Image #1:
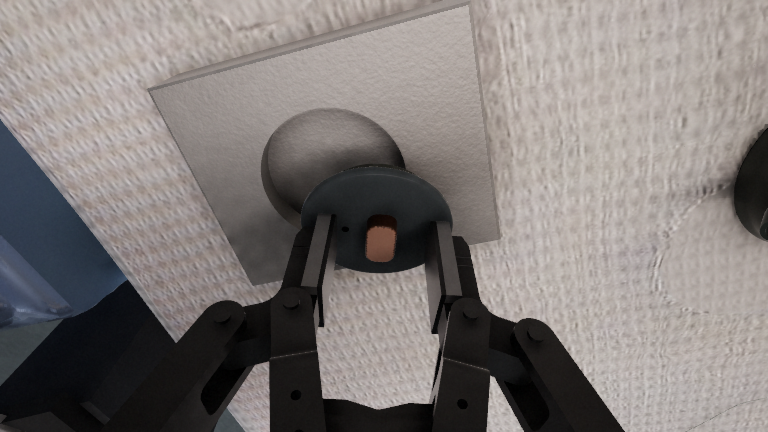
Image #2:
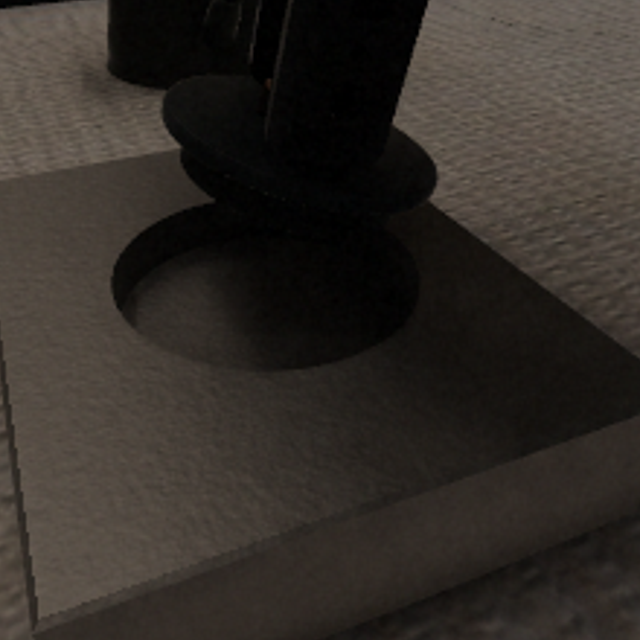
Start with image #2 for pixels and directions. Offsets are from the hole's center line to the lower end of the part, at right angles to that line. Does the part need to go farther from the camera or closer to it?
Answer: Closer to the camera, by 20.4 mm.

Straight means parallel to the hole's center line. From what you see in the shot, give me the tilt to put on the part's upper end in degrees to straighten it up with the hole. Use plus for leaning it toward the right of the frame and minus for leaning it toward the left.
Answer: -16°

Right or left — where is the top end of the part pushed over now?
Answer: It is pushed over to the right.

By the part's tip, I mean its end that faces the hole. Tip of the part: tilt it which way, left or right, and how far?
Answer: 16° to the right

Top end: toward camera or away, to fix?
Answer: toward

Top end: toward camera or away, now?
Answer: away

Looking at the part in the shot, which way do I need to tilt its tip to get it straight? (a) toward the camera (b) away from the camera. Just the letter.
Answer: b

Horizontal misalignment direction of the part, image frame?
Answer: right

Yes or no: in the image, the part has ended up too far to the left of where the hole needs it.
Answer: No
